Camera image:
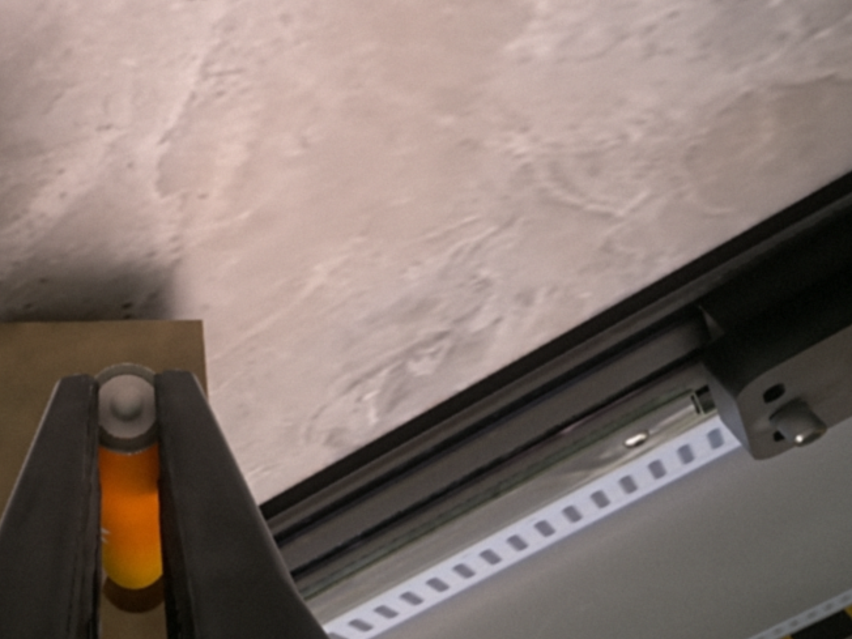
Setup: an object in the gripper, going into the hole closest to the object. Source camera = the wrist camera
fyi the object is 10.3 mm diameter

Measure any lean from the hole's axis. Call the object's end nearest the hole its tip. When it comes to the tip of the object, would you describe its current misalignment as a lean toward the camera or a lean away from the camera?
Away
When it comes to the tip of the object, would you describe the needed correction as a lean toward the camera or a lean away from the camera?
Toward
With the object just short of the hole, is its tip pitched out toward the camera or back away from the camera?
Back away from the camera
